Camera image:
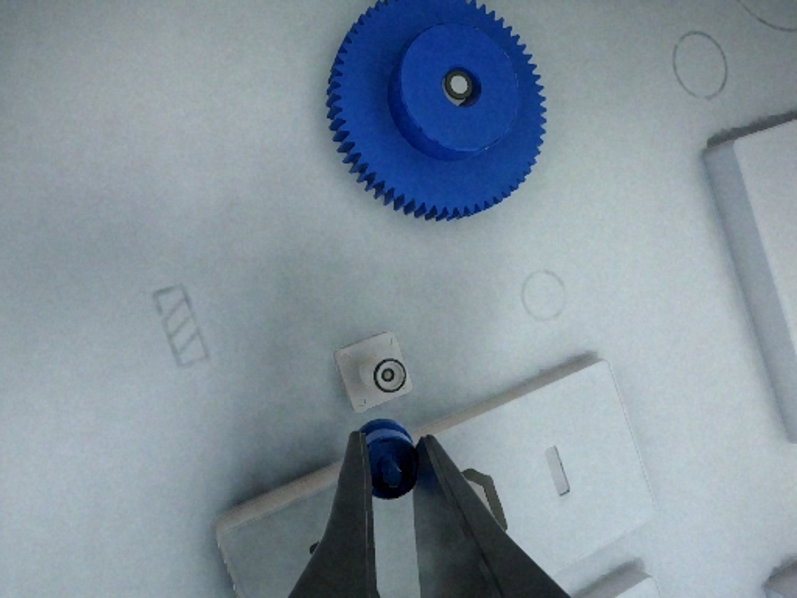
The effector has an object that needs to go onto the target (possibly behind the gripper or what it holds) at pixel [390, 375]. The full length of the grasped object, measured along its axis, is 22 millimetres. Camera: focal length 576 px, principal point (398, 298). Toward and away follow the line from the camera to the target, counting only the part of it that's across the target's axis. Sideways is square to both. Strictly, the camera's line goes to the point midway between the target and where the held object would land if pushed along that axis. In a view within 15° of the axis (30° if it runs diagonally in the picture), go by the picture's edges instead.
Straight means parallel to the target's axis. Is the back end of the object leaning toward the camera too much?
Yes
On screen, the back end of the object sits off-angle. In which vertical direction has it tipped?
Down
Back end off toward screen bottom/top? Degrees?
Toward screen bottom, 7°
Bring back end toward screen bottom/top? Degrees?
Toward screen top, 7°
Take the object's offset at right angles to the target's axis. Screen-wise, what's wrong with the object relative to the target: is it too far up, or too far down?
It's too far down on the screen.
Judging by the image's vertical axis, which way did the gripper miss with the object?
Down
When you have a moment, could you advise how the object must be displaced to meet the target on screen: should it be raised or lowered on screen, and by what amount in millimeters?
Raised, 16.4 mm
